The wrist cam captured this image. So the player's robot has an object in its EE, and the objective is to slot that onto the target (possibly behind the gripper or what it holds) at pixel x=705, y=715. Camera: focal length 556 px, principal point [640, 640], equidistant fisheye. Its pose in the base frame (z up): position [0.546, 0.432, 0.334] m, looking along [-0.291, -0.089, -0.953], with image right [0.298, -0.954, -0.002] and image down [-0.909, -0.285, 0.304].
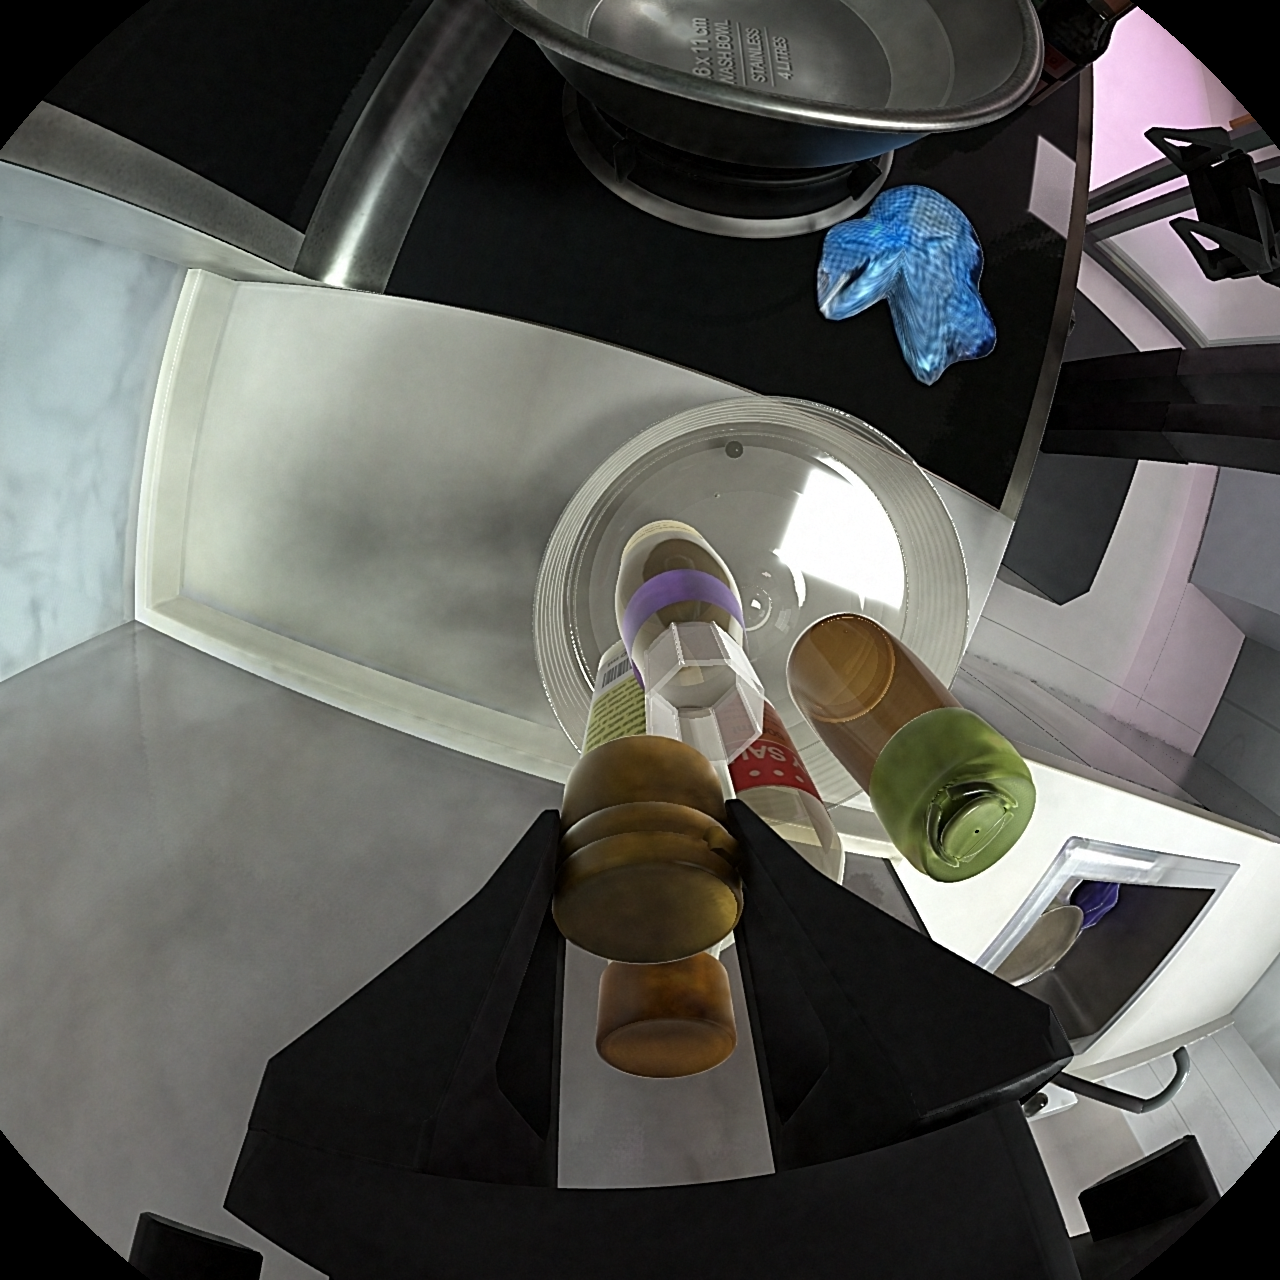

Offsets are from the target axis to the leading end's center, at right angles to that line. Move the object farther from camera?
No
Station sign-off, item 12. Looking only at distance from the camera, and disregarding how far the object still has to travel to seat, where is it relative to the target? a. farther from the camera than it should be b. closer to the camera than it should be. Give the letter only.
a
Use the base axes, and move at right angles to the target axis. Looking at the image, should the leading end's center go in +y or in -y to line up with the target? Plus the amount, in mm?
9.0 mm -y
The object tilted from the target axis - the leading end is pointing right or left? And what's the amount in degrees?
1° left
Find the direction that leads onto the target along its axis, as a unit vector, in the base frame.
[0.00, 0.00, -1.00]
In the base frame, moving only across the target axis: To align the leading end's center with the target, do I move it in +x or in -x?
+x
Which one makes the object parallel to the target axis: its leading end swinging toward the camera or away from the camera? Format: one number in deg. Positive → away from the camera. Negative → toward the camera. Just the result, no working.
8
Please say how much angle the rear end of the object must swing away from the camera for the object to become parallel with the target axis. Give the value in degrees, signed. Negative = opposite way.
-8
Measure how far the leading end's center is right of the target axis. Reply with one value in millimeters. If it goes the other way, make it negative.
-15.6
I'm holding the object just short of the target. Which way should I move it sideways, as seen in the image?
Right.
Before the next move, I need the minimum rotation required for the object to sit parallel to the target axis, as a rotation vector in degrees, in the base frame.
[-4, 7, 0]
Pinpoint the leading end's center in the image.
[642, 795]
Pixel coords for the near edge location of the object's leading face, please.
[632, 733]
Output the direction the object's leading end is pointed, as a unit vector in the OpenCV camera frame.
[-0.03, -0.43, 0.90]
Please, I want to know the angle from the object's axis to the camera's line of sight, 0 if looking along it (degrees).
42
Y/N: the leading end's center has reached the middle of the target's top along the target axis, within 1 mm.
no
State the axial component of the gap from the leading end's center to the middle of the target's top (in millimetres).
10.3
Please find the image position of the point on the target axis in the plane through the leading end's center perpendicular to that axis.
[710, 737]
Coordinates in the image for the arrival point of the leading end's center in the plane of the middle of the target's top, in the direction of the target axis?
[642, 771]
